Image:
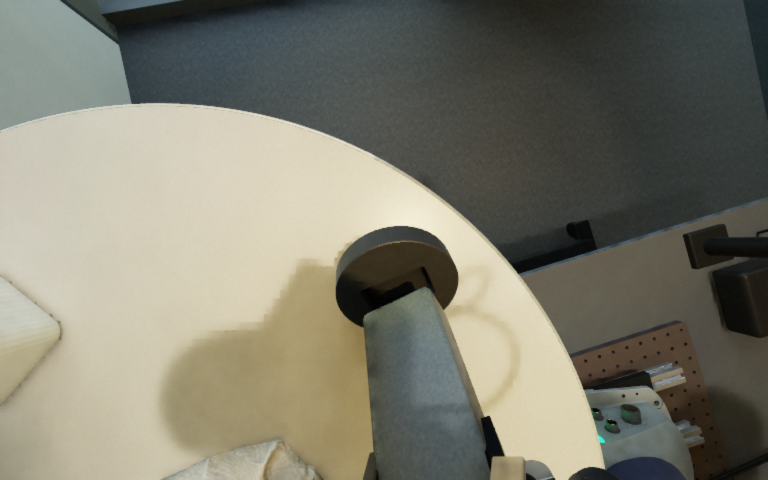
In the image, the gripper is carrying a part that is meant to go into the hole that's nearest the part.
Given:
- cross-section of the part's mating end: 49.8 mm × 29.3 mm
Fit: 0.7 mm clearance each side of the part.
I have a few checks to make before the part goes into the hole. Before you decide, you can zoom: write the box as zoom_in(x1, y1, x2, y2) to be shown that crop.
zoom_in(240, 160, 560, 480)
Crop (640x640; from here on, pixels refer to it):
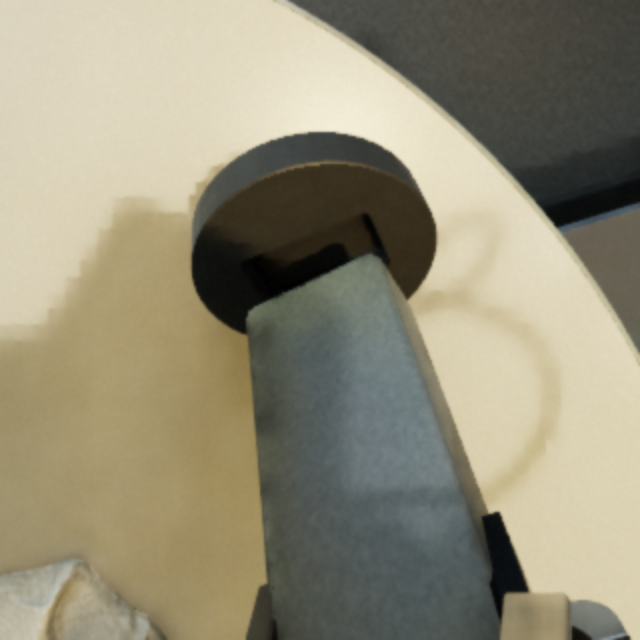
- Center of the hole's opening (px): (316, 264)
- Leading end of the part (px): (327, 302)
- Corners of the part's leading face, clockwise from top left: (249, 306), (371, 248), (403, 299), (288, 350)
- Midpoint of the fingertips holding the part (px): (393, 584)
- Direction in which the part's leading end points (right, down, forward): [-0.12, -0.56, 0.82]
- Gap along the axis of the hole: 22.5 mm
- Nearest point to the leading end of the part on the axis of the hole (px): (327, 310)
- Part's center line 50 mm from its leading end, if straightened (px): (361, 442)
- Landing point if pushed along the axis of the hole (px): (316, 256)
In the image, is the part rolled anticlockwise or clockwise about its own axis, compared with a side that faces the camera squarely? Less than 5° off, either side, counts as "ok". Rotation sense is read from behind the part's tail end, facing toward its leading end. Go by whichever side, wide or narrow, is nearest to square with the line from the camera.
Anticlockwise
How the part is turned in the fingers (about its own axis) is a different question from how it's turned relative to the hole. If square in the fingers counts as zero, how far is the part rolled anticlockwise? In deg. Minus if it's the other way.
6.1
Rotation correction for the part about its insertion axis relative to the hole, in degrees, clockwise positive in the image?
+5.3
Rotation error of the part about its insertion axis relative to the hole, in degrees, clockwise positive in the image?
-5.3
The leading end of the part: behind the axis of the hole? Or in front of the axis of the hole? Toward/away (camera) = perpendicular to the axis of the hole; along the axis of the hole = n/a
In front
